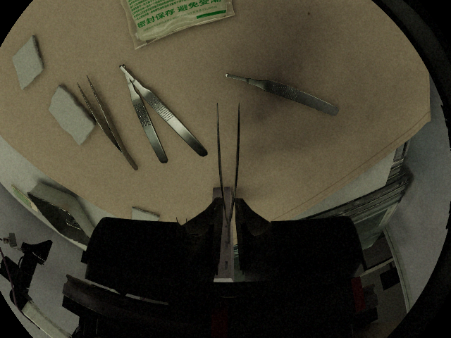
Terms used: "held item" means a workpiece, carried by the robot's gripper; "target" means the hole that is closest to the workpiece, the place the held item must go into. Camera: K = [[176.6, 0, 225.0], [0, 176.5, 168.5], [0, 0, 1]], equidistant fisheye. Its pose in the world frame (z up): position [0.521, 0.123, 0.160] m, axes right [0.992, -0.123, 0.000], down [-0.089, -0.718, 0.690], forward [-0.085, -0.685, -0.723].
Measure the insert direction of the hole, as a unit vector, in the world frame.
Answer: [0.00, -1.00, 0.00]

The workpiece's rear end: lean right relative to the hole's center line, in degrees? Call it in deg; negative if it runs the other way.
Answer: +9

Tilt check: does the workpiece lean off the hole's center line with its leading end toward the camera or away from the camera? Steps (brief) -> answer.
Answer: If it were straight, the workpiece would be seen about 23° from end-on
It's seen about 32° from end-on
Its rear end leans 32 - 23 = 9° away from the camera, so its leading end points toward the camera
Final answer: toward

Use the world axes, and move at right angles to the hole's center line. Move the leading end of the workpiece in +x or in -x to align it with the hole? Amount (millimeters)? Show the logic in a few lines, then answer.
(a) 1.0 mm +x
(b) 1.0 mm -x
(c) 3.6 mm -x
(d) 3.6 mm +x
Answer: Move right ≈ -3.0 mm, along [0.96, 0.00, -0.27]
Move away from the camera ≈ 2.5 mm, along [-0.27, 0.00, -0.96]
x: -3.0 × 0.96 + 2.5 × -0.27 = -3.6 mm
Final answer: c

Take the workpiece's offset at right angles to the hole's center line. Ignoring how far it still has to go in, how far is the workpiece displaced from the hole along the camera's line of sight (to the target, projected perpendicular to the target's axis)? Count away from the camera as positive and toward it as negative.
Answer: -2.5 mm

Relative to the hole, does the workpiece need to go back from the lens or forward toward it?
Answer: Back from the lens, 2.5 mm.

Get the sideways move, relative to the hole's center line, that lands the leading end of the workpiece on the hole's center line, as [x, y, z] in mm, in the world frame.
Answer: [-3.6, 0.0, -1.6]

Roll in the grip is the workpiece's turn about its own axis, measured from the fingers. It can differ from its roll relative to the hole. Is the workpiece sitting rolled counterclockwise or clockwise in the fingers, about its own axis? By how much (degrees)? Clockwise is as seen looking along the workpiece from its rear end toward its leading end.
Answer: Unclear from this view: somewhere between 12° clockwise and 20° counterclockwise. I'd look again from closer, or from another side.

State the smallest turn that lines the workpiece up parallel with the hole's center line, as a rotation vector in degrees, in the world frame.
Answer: [10, 0, 6]

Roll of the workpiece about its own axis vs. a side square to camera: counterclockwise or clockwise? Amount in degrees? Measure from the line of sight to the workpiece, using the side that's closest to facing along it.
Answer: Can't tell exactly from this view: somewhere between 20° clockwise and 12° counterclockwise. A closer look or another angle would help.

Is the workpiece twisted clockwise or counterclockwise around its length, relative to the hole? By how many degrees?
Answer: Hard to tell from this view: probably between 5° clockwise and 27° counterclockwise. A closer look or another angle would help.
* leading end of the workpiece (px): (228, 242)
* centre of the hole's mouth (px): (226, 245)
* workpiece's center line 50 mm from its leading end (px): (228, 210)
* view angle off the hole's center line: 23°

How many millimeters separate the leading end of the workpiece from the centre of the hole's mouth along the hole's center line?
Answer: Unclear from this far: probably 1 to 22 mm. A closer look would settle it.
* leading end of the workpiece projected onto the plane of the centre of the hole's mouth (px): (229, 246)
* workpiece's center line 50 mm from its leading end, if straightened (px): (221, 219)
